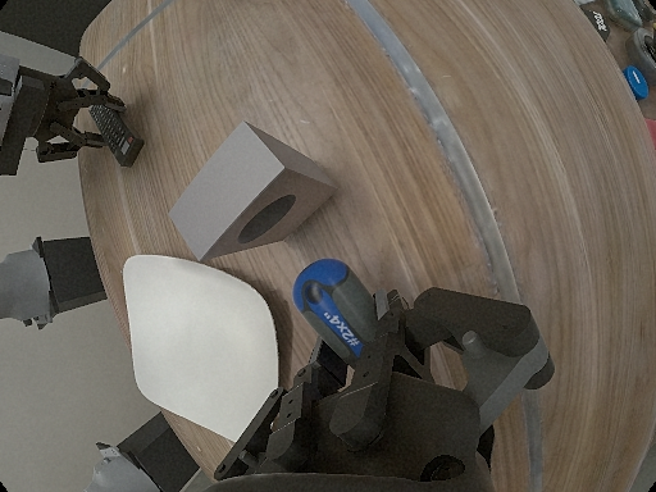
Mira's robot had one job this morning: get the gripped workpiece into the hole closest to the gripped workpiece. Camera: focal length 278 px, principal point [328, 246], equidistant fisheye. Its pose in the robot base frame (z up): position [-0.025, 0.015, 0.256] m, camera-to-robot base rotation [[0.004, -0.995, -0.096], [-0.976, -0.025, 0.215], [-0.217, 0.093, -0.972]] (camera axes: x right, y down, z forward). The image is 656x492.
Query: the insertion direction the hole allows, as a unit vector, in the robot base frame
[0.75, 0.66, 0.00]
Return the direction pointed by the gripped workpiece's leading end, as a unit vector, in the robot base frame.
[0.76, 0.65, -0.04]
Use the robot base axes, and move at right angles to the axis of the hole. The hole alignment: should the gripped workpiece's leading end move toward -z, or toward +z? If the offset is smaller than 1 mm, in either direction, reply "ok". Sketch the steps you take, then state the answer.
Move to the right ≈ -0.5 mm, along [0.62, -0.71, -0.33]
Move away from the viewer ≈ 2.8 mm, along [-0.22, 0.25, -0.94]
z: -0.5 × -0.33 + 2.8 × -0.94 = -2.5 mm
So: -z
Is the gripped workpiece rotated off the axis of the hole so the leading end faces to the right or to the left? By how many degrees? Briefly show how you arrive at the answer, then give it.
Leading end at [306, 267]
50 mm back along its center line: [362, 336]
If it were straight, that would be at [363, 334]
The difference has a component of 2.1 px to the left
At about 1.77 px/mm, that's 2.1 / 1.77 = 1.2 mm
Its back end leans asin(1.2 / 50) = 1° that way, so its leading end points to the right
So: Right, 1°
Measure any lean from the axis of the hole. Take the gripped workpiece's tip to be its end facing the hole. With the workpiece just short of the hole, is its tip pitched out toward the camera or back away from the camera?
Back away from the camera
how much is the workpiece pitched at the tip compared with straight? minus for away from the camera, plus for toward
-2°
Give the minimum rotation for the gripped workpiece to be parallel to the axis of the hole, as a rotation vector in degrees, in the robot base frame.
[1, -2, 1]
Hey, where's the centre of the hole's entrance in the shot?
[267, 220]
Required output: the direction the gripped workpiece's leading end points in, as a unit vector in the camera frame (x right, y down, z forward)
[-0.62, -0.77, 0.11]
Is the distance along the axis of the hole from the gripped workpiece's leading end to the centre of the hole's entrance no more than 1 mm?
No
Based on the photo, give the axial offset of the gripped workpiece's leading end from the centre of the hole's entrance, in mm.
36.2 mm
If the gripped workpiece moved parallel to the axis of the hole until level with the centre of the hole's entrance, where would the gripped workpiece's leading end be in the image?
[267, 218]
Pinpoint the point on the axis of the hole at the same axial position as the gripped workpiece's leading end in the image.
[306, 267]
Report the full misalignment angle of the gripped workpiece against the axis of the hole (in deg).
2°
